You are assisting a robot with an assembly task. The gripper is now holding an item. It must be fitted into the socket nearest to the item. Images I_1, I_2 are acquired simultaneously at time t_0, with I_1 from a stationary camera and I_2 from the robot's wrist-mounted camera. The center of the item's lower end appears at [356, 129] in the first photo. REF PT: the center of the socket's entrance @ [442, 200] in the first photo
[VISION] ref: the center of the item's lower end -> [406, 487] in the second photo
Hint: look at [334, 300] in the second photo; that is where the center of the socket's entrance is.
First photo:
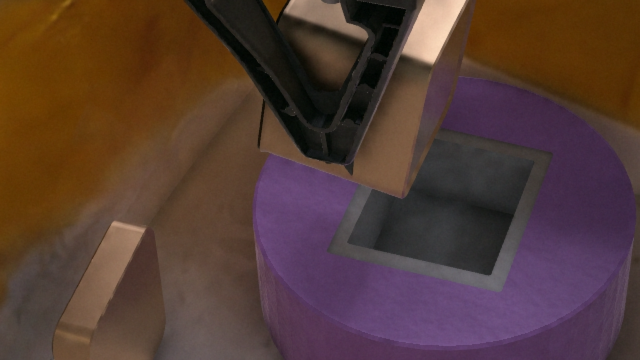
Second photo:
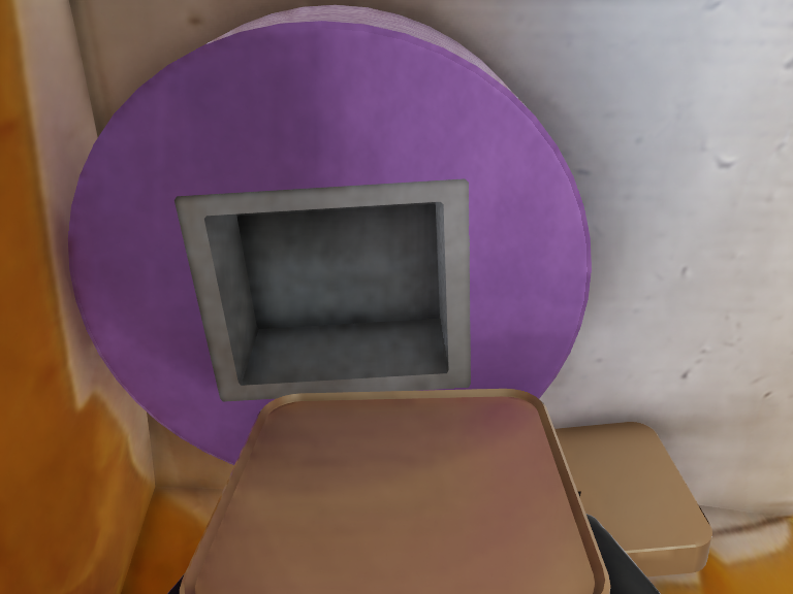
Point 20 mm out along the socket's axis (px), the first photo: [443, 149]
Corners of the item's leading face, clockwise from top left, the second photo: [277, 391], [528, 384], [522, 573], [301, 575]
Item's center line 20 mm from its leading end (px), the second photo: [403, 572]
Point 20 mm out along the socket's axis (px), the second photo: [327, 354]
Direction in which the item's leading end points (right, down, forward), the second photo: [0.03, -0.35, 0.94]
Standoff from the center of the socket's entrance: 33.5 mm
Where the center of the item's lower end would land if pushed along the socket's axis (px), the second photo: [401, 375]
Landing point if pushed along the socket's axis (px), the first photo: [359, 216]
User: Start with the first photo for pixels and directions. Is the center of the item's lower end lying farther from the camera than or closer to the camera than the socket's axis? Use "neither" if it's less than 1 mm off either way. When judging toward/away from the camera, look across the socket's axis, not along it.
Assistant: Closer
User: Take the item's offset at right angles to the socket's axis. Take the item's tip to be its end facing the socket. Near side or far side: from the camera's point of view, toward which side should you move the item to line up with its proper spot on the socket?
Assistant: Far side
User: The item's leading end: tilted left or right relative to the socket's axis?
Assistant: Left
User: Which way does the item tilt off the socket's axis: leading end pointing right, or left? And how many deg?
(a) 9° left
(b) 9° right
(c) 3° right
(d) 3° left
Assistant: a
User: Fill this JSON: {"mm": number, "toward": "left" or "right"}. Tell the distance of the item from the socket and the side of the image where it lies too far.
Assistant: {"mm": 23.4, "toward": "left"}
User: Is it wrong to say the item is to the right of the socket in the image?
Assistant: Yes
